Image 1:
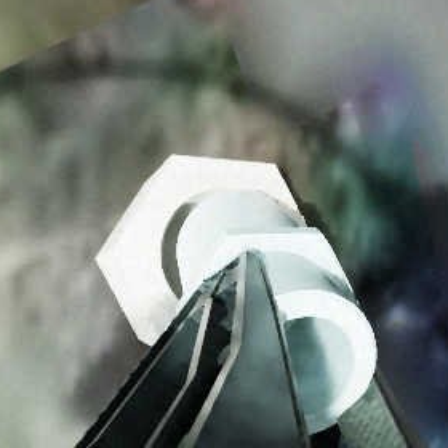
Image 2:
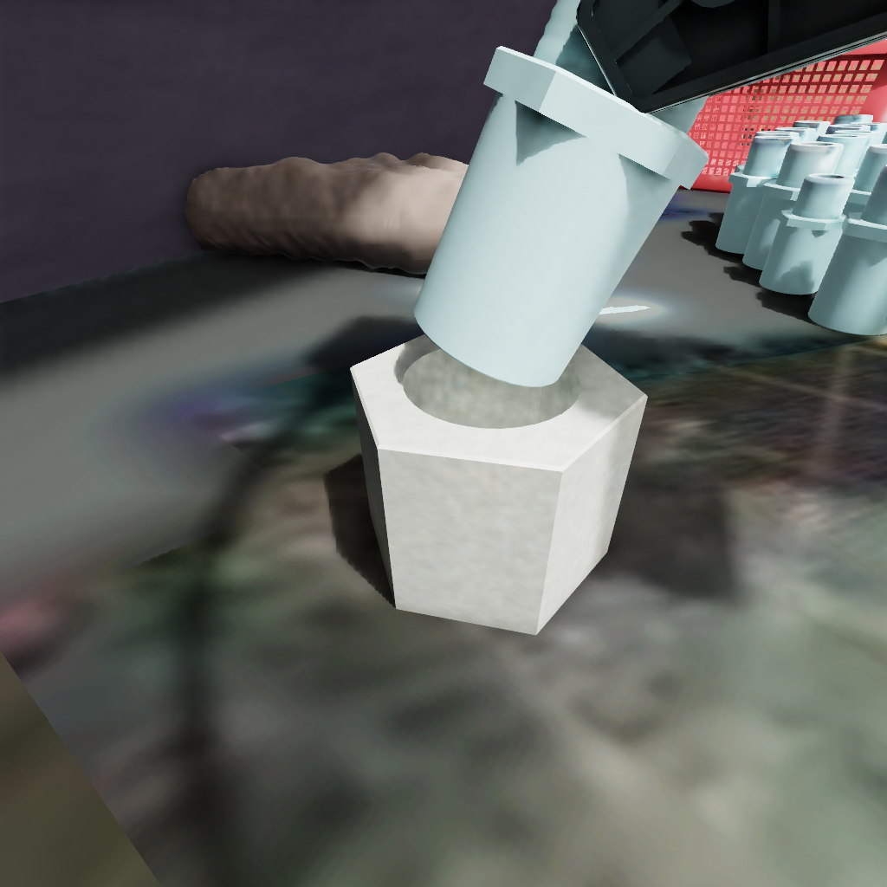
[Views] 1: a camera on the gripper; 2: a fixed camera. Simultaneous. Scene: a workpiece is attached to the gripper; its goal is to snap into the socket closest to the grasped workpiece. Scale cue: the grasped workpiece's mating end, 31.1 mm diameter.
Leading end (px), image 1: [236, 247]
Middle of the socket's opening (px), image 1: [225, 252]
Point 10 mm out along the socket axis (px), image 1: [237, 250]
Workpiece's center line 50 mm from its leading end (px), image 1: [284, 336]
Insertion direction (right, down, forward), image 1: [-0.38, 0.16, 0.91]
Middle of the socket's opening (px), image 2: [490, 379]
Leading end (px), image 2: [488, 339]
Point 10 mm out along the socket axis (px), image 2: [492, 333]
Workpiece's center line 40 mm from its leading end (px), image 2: [602, 111]
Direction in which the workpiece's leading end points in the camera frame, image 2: [-0.38, 0.74, 0.56]
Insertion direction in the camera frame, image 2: [0.02, 0.81, 0.59]
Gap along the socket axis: 8.7 mm
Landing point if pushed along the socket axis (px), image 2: [486, 379]
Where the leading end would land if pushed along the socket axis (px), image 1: [226, 249]
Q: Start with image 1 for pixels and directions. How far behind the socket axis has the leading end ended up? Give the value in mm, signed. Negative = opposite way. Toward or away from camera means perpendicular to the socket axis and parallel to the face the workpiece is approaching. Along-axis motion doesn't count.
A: 0.5
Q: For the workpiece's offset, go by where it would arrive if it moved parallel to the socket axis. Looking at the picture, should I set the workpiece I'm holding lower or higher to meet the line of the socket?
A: lower
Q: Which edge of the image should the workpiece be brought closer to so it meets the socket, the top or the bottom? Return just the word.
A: bottom
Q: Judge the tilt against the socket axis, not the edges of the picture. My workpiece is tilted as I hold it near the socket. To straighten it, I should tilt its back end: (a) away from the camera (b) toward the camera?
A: a
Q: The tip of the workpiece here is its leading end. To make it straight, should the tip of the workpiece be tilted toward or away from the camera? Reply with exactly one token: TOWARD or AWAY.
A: TOWARD
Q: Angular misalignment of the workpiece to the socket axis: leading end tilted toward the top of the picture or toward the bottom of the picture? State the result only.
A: Up
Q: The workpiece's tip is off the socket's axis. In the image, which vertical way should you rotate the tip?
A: Down
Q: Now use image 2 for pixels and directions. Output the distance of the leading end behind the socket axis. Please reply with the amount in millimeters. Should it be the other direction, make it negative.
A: 0.0
